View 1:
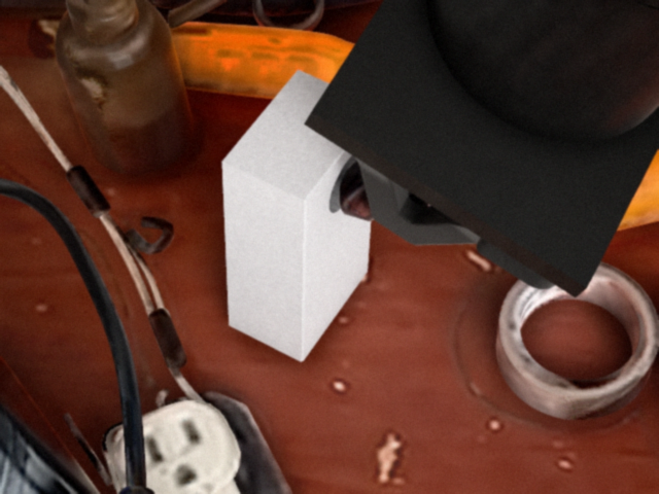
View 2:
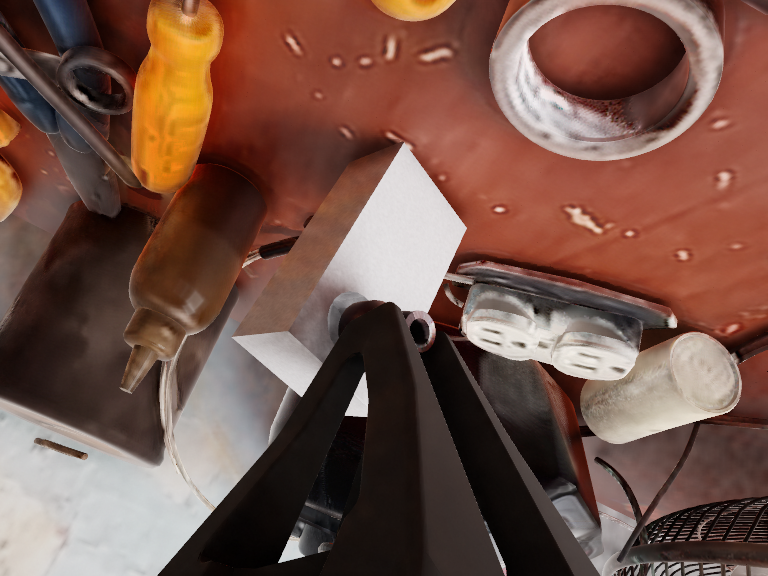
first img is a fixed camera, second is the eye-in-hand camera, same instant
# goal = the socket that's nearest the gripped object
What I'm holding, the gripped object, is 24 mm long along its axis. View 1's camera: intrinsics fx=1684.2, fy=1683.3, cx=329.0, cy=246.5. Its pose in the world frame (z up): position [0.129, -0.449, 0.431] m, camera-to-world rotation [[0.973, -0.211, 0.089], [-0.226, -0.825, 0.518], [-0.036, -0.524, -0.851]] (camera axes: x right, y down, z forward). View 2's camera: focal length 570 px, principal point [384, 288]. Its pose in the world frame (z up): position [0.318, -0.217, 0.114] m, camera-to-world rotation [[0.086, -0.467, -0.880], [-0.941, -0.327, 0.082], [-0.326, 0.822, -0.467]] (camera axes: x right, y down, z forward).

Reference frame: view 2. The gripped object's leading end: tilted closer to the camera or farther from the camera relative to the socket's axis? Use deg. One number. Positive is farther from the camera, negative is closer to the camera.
7

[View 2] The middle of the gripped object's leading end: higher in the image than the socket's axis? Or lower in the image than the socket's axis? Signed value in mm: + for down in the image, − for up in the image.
2

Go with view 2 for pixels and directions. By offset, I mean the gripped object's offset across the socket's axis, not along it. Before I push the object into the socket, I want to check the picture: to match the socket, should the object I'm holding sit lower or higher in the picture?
higher

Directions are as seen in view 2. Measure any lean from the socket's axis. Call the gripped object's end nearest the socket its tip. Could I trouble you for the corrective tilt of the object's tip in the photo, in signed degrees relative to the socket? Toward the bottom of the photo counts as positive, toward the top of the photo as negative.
+4°

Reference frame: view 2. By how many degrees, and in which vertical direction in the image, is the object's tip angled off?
4° up
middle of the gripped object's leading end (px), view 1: [350, 184]
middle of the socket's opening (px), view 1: [346, 181]
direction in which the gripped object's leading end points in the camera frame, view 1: [-0.88, -0.29, 0.37]
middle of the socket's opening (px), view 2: [354, 325]
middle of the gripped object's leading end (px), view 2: [360, 331]
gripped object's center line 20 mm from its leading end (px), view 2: [409, 333]
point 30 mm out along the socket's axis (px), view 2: [441, 316]
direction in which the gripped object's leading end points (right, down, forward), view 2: [-0.62, 0.04, 0.79]
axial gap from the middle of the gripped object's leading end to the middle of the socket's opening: 2 mm
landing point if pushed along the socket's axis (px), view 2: [355, 331]
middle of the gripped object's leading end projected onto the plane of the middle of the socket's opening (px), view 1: [344, 182]

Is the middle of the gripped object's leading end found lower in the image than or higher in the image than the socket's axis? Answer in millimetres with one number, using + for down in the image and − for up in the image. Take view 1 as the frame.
0

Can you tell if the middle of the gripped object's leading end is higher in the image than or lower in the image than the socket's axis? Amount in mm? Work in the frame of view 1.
0 mm
